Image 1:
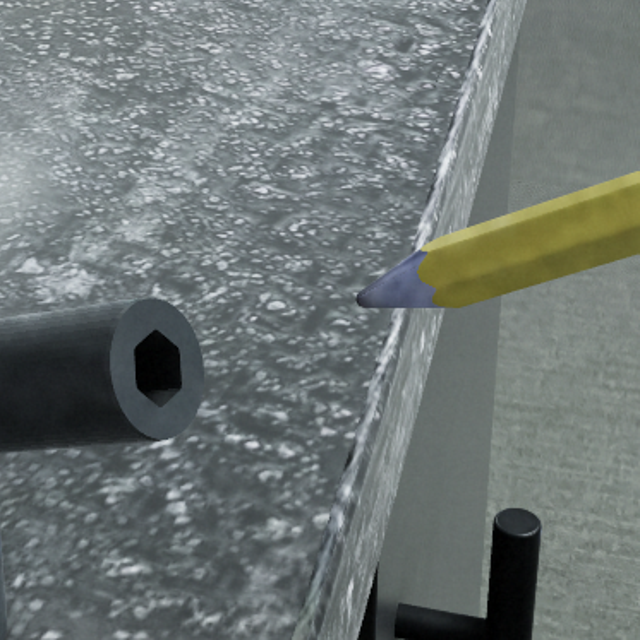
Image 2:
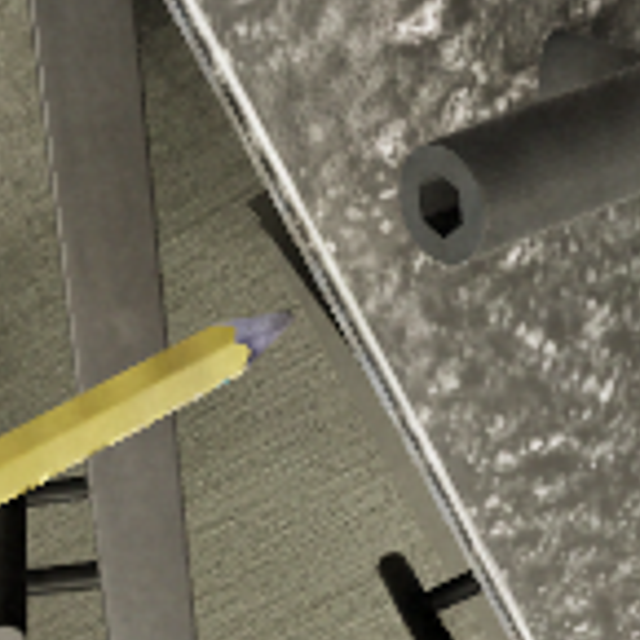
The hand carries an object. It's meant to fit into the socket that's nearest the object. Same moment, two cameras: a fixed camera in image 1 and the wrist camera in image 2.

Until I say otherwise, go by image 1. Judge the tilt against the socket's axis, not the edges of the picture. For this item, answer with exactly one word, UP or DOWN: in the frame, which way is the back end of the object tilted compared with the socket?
UP
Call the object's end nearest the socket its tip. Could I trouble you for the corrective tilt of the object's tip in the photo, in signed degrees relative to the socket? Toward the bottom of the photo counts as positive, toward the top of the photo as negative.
-8°
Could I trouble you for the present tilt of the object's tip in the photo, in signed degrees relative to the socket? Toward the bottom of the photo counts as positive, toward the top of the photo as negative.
+8°
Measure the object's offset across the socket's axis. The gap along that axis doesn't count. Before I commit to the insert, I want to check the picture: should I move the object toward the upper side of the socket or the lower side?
Move it toward the lower side in the picture.
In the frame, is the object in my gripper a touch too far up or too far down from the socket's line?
up
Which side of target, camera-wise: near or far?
Far.
